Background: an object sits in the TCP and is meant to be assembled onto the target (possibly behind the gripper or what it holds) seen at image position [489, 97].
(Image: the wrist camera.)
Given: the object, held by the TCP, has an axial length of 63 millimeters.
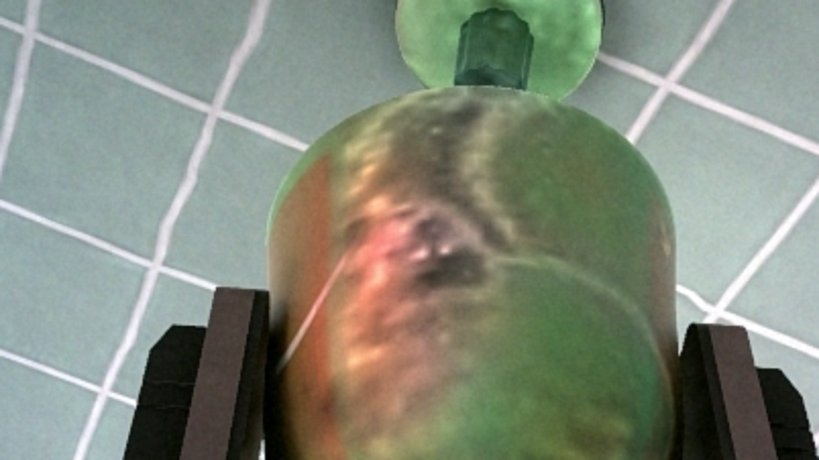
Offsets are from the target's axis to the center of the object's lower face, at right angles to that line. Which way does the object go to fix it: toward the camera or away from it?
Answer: Away from the camera, 4 mm.
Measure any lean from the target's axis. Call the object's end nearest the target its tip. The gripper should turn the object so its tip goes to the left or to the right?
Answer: So the tip goes to the right.
